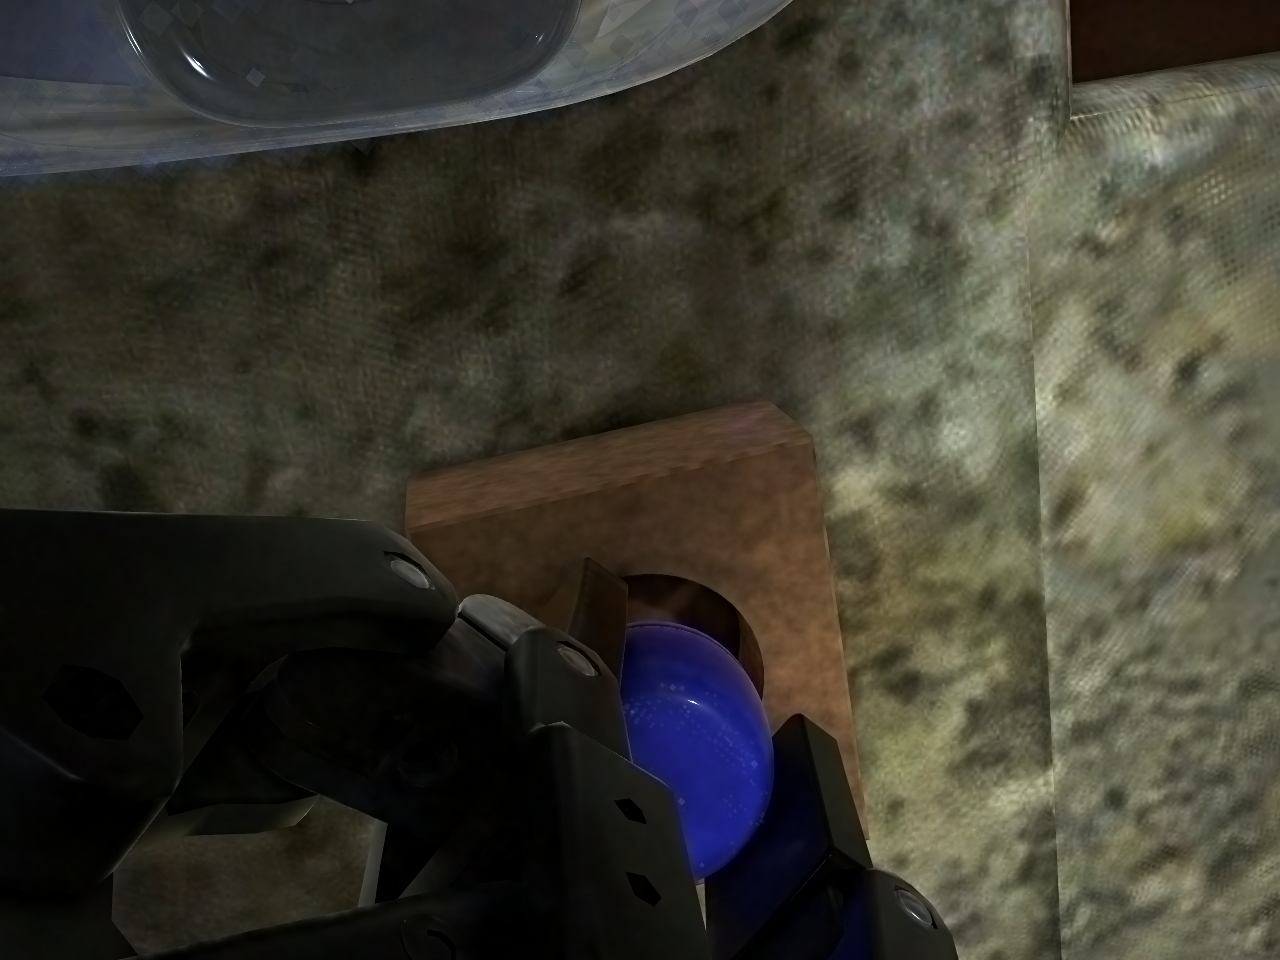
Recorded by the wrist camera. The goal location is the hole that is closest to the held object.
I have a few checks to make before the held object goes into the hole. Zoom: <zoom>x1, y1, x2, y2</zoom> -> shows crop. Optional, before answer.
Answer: <zoom>500, 420, 900, 820</zoom>
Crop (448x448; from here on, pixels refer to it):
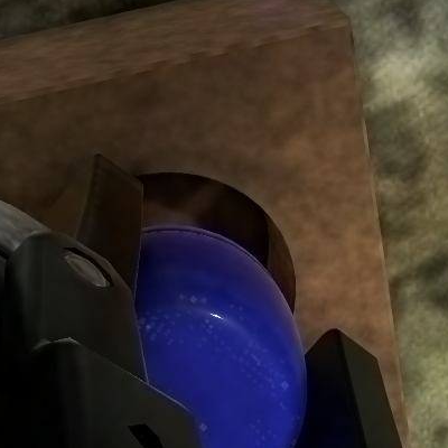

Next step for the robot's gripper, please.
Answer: Tilt the held object's rear end 8 deg to the right and 8 deg further from the camera, pivoting on its leading end. Then guide it straight in.

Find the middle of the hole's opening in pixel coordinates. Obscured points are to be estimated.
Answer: [159, 304]

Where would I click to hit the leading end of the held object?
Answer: [170, 331]

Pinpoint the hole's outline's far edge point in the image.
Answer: [203, 419]

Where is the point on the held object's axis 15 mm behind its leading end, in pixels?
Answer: [170, 383]

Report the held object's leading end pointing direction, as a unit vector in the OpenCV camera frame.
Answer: [0.01, -0.21, 0.98]

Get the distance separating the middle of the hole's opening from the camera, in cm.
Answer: 17.6 cm

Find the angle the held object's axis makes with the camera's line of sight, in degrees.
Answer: 23 deg

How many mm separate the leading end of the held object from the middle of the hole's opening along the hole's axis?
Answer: 7.4 mm

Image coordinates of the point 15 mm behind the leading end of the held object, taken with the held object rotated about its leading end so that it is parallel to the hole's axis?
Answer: [193, 392]

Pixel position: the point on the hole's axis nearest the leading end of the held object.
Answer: [170, 331]

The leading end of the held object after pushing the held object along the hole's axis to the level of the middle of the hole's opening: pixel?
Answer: [159, 304]
